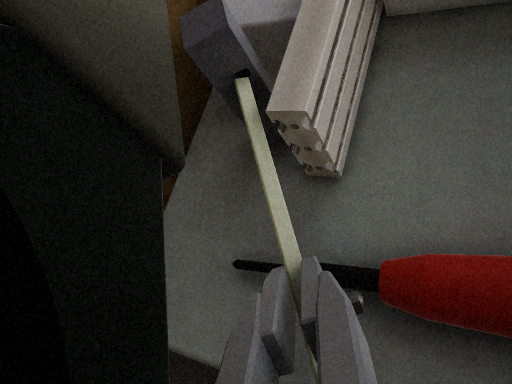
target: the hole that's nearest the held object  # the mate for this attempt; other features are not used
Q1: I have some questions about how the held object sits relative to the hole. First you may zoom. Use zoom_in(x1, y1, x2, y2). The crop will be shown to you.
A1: zoom_in(210, 40, 310, 140)
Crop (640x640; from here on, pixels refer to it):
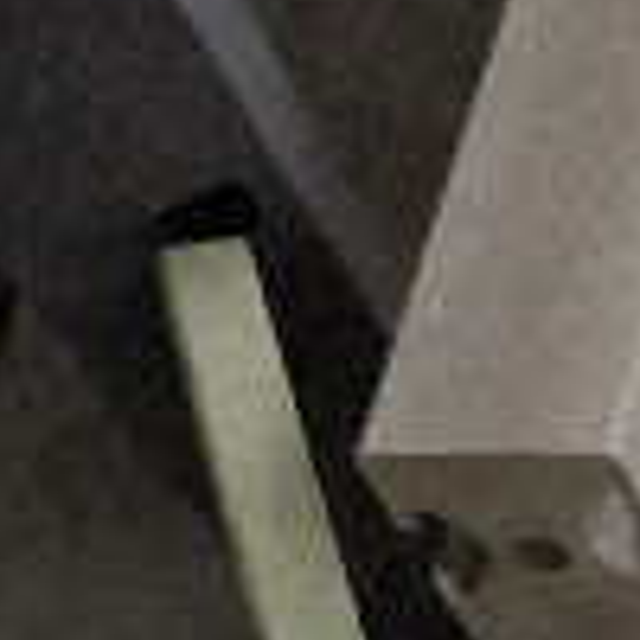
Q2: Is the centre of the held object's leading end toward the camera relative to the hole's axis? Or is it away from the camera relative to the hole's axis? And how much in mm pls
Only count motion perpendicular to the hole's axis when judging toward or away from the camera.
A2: 0.9 mm away
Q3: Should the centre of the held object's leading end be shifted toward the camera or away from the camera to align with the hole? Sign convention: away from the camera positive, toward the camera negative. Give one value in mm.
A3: -0.9
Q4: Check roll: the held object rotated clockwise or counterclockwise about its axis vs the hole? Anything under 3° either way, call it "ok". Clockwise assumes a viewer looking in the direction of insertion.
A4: clockwise
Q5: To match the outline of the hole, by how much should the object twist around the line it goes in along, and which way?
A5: Anticlockwise, 27°.
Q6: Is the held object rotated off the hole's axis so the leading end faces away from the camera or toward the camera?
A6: toward
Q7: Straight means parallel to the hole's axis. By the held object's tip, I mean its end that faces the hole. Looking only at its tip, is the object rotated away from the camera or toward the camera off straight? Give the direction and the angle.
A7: Toward the camera, 6°
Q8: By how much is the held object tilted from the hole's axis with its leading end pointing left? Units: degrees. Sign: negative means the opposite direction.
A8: +1
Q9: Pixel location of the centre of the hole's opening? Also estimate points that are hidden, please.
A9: (201, 227)
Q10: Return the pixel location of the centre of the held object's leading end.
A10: (200, 254)
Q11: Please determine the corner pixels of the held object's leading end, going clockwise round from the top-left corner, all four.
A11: (155, 244), (246, 231), (244, 264), (155, 277)
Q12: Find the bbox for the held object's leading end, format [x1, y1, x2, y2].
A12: [155, 231, 246, 277]
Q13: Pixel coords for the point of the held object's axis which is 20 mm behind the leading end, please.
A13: (251, 433)
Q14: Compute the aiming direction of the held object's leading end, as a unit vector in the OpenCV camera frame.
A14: [-0.23, -0.87, 0.44]
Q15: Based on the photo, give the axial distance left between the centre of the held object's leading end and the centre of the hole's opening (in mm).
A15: 2.3
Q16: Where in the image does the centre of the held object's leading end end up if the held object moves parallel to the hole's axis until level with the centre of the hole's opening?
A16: (196, 236)
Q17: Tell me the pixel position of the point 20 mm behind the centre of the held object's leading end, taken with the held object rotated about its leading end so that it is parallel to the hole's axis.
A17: (242, 417)
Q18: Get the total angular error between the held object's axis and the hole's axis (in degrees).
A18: 6
